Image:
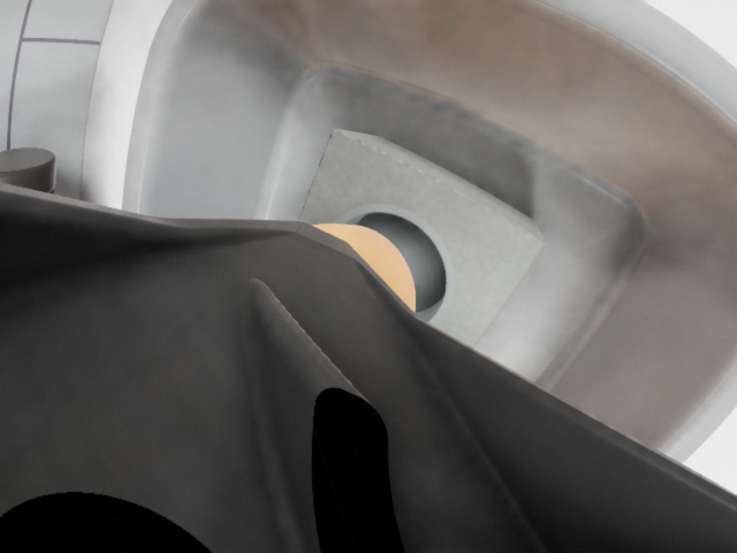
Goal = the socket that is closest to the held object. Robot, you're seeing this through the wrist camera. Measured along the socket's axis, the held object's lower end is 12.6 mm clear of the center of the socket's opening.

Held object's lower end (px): (350, 295)
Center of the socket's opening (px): (381, 277)
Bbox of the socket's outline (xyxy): [323, 212, 446, 334]
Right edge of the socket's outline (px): (446, 286)
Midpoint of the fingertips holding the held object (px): (279, 297)
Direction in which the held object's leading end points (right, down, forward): [0.43, -0.11, 0.89]
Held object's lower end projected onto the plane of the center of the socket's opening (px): (367, 280)

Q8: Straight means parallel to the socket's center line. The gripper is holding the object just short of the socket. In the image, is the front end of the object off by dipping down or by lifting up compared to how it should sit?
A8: down

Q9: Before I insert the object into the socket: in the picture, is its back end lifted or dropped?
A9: Lifted

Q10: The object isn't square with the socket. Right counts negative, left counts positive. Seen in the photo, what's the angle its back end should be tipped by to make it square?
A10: -4.4°

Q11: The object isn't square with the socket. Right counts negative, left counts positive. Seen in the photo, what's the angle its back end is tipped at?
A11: 4.4°

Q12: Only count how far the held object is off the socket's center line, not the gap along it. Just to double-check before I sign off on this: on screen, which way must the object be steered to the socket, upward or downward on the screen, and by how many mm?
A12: Upward, 1.4 mm

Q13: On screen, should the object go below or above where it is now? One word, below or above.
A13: above
